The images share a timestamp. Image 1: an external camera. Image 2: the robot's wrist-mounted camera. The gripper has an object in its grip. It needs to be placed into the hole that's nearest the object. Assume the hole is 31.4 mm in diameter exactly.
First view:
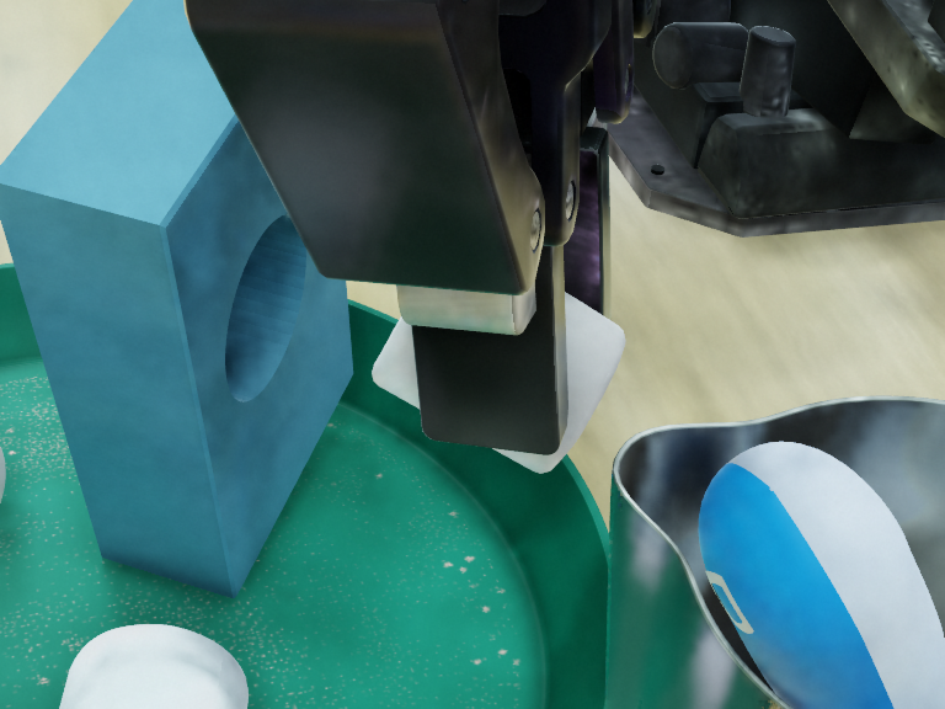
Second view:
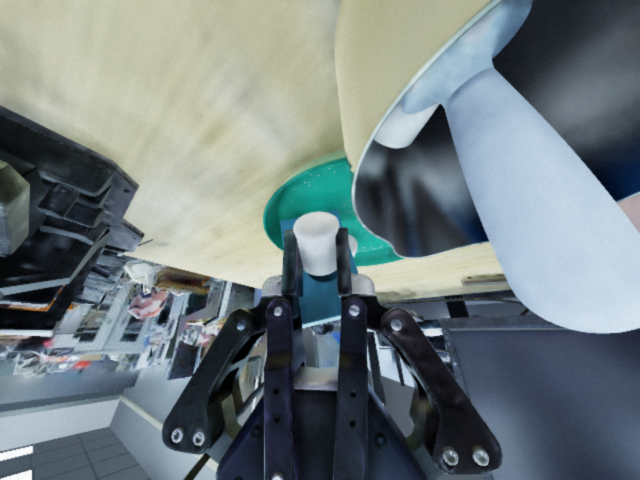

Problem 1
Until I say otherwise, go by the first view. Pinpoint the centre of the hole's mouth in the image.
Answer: [267, 308]
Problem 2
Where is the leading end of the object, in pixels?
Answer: [410, 301]
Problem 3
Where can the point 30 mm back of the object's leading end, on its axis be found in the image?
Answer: [573, 397]
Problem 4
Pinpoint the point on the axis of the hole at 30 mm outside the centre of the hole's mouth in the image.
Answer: [439, 355]
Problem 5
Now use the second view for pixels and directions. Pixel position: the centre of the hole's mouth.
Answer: [323, 262]
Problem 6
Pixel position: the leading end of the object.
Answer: [321, 261]
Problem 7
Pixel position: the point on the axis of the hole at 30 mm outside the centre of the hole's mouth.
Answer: [321, 246]
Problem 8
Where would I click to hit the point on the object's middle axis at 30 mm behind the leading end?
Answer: [316, 225]
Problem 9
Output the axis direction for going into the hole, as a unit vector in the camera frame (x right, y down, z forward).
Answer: [0.06, 0.47, 0.88]
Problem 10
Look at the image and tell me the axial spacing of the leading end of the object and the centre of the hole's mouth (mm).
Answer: 24.2 mm
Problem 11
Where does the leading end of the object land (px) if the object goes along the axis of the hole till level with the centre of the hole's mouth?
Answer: [322, 272]
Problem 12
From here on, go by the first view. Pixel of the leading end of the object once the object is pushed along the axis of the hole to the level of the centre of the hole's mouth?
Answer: [269, 264]
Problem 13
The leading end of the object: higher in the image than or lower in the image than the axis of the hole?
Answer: Higher
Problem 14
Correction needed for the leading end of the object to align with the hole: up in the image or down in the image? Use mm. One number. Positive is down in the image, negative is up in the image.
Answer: +7.0
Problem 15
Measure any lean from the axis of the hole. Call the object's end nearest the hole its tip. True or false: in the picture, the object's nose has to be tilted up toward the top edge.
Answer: False
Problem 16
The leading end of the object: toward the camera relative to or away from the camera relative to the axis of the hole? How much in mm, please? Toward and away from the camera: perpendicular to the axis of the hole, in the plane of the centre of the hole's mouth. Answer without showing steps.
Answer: Toward, 4.4 mm
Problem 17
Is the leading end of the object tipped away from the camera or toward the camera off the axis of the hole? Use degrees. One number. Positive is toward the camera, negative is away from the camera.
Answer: +16
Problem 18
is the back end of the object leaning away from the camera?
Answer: yes
